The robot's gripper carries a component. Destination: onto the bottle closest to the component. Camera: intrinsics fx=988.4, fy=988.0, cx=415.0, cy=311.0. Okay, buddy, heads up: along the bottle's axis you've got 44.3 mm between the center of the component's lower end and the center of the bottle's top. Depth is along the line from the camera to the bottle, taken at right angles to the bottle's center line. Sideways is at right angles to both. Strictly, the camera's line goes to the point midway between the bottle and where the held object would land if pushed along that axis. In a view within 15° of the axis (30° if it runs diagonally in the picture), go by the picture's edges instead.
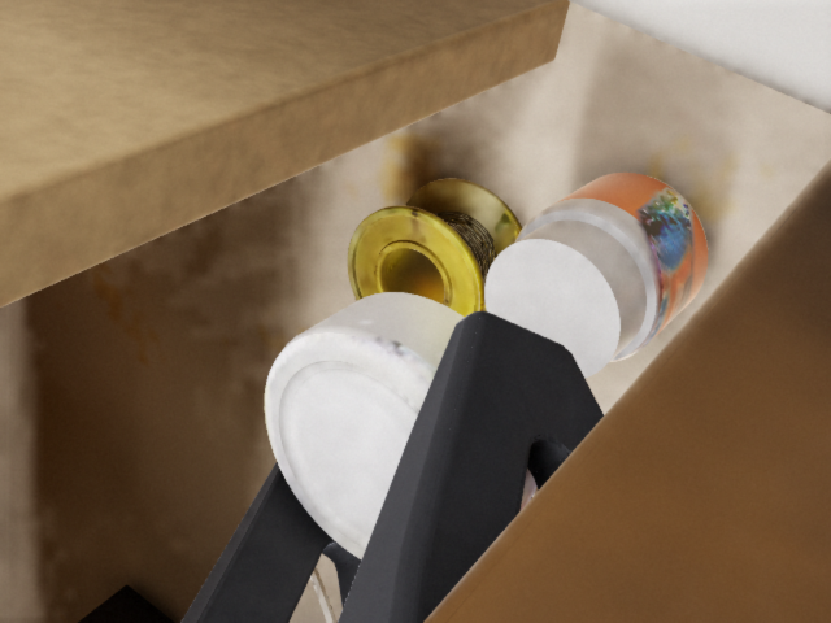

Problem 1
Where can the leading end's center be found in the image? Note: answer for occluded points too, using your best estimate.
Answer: (428, 413)
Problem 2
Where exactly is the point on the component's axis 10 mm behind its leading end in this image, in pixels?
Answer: (380, 454)
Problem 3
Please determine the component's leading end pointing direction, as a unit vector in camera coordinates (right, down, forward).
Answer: [0.55, -0.39, 0.73]
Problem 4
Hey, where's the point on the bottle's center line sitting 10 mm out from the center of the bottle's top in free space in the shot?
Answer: (520, 336)
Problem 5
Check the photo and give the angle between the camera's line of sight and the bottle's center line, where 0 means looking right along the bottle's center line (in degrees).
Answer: 36 degrees
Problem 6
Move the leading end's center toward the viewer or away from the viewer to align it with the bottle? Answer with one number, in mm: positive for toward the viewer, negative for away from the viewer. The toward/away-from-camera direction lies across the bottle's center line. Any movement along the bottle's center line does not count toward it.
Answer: -8.5
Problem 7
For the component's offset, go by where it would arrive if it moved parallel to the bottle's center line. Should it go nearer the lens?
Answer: No
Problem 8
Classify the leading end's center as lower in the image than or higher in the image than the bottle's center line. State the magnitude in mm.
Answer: Higher, 0.4 mm
